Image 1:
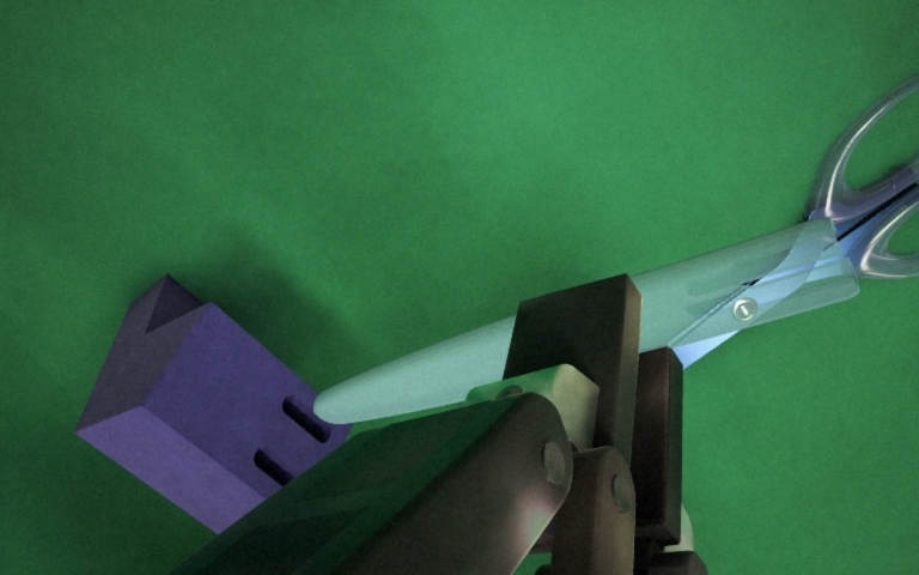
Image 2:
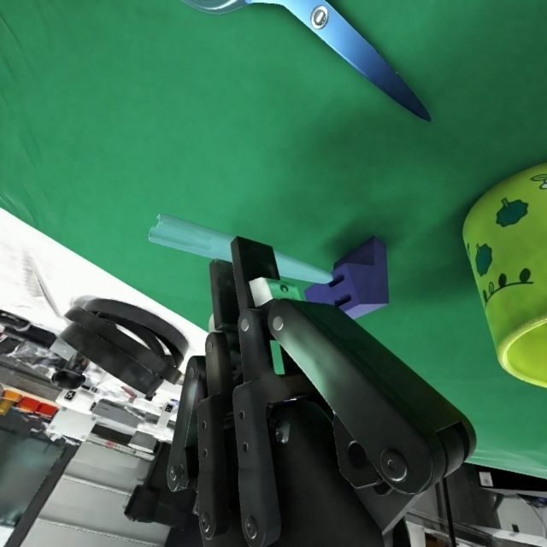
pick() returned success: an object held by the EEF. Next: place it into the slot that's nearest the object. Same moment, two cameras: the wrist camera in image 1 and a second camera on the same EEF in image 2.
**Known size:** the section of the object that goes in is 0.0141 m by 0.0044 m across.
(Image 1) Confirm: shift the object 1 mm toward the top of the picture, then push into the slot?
Not yet. That move goes the wrong way. Tilt the object's rear end 10° toward the viewer, pivoting on its leading end. Roll it 3° clockwise, as seen from its rear end. Move the object 1 mm toward the bottom of the picture. Then guide it straight in.
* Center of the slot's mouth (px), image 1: [307, 418]
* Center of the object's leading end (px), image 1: [317, 412]
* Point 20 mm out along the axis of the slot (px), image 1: [364, 401]
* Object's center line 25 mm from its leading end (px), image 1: [405, 386]
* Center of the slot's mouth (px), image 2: [336, 280]
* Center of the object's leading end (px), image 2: [331, 279]
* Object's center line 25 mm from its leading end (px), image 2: [304, 271]
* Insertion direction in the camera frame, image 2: [0.83, 0.05, 0.56]
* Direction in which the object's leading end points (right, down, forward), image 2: [0.78, 0.21, 0.59]
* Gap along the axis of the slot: 4 mm
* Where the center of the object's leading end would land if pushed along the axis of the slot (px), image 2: [335, 280]
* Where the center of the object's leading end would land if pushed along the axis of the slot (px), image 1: [306, 415]
